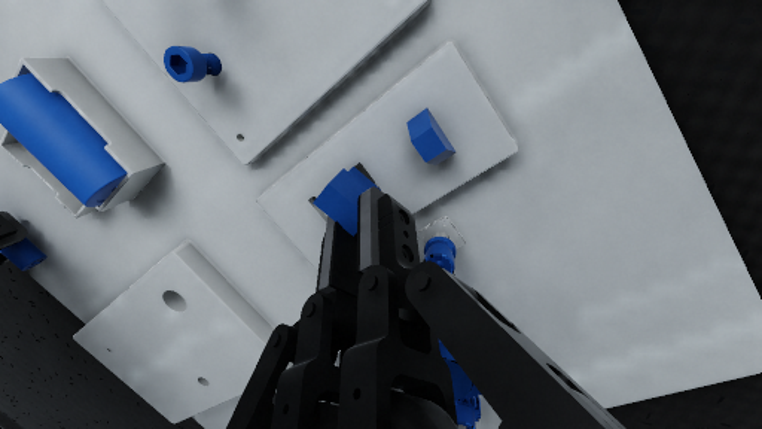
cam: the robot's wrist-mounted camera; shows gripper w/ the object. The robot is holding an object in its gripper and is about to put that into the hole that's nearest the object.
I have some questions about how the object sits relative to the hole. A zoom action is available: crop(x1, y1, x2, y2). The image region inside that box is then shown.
crop(290, 110, 440, 260)
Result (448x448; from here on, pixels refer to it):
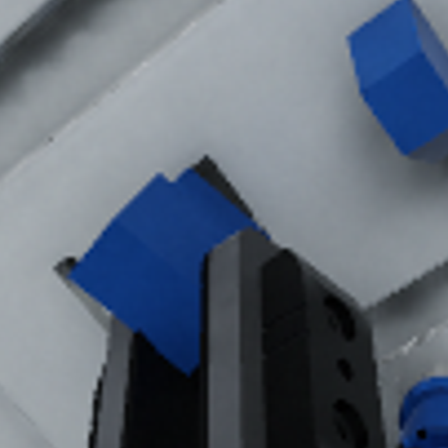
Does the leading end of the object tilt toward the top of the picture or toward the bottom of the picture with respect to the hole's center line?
Up
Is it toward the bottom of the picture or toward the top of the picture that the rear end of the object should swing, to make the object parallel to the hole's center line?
Up
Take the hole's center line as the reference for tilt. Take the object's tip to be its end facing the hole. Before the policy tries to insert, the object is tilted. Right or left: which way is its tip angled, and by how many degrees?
Right, 4.1 degrees
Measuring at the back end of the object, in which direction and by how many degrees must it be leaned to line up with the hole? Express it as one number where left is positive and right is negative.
-4.1°
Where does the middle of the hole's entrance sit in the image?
(220, 219)
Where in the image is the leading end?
(215, 219)
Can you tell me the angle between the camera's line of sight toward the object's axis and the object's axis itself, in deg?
31.4°
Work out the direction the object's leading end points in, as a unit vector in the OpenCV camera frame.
[0.28, -0.49, 0.83]
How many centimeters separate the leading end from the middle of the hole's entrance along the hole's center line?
0.09 cm
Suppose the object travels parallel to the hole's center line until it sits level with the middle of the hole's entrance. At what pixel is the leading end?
(216, 217)
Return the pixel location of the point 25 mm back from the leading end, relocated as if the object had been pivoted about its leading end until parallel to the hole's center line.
(165, 282)
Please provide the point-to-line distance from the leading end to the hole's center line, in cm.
0.06 cm
